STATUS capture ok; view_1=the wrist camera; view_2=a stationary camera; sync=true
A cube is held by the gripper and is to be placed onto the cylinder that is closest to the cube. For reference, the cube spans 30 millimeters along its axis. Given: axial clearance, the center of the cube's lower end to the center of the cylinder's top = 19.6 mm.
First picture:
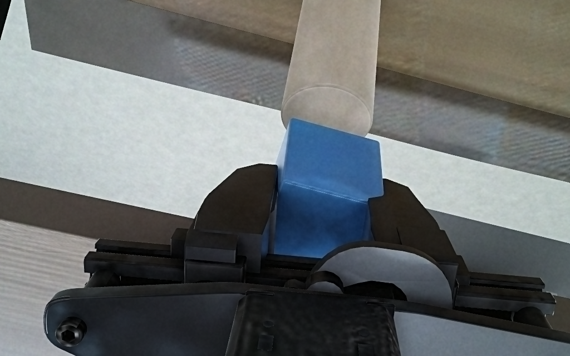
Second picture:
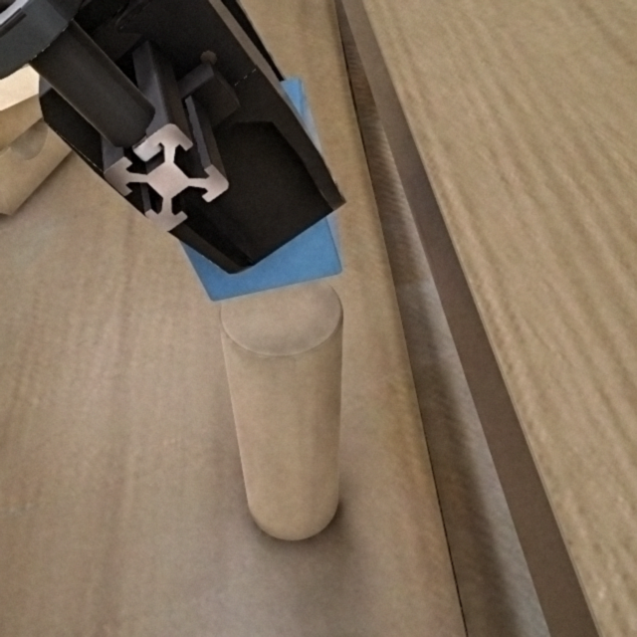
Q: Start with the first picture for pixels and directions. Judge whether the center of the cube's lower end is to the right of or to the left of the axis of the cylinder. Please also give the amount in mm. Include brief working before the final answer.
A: Leading end at (321, 166), cylinder at (325, 120)
Gap along the axis ≈ 19.6 mm
Pushed straight on, it lands at (327, 120)
Its miss has a component of 1.5 px to the right
Scale that way ≈ 3.12 px/mm
Offset = 1.5 / 3.12 = 0.5 mm
Final answer: right, 0.5 mm

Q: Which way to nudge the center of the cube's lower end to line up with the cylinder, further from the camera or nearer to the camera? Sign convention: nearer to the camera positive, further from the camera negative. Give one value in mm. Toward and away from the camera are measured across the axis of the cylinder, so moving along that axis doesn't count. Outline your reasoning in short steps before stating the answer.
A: The first picture: leading end at (321, 166), cylinder at (325, 120)
The second picture: leading end at (275, 245), cylinder at (280, 309)
Let g be the gap along the axis, d the offset away from the first picture's camera, and s the offset to the right in the first picture
s ≈ 0.5 mm
In the first picture it looks 13.9 mm out along the axis: 0.71 g + 0.7 d = 13.9
In the second picture it looks -0.2 mm across the axis (right is positive): 0.99 d - 0.17 s = -0.2
Solving: g = 19.7 mm, d = -0.1 mm
Final answer: -0.1

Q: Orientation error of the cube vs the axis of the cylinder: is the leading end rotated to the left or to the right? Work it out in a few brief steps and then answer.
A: Leading end at (321, 166)
20 mm back along its center line: (319, 209)
If it were straight, that would be at (314, 220)
The difference has a component of 3.5 px to the right
At about 3.61 px/mm, that's 3.5 / 3.61 = 1.0 mm
Its back end leans asin(1.0 / 20) = 3° that way, so its leading end points to the left
Final answer: left

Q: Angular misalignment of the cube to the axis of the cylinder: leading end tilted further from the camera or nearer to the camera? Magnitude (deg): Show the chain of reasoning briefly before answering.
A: If it were straight, the cube would be seen about 50° from end-on
It's seen about 36° from end-on
Its back end leans 50 - 36 = 14° nearer to the camera, so its leading end points further from the camera
Final answer: further, 14 degrees
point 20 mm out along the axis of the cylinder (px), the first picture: (319, 167)
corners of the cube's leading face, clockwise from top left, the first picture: (290, 116), (380, 140), (348, 211), (266, 190)
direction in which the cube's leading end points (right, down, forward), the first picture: [0.08, -0.60, 0.79]
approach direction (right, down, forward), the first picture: [0.14, -0.77, 0.63]
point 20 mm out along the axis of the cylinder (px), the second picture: (276, 245)
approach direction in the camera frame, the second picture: [0.01, 0.68, 0.73]
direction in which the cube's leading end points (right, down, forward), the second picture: [0.25, 0.65, 0.72]
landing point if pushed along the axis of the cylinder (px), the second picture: (279, 307)

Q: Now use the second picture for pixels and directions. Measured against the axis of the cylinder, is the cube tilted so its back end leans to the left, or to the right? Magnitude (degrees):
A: left, 14 degrees

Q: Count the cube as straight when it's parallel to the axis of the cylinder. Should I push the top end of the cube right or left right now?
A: Right
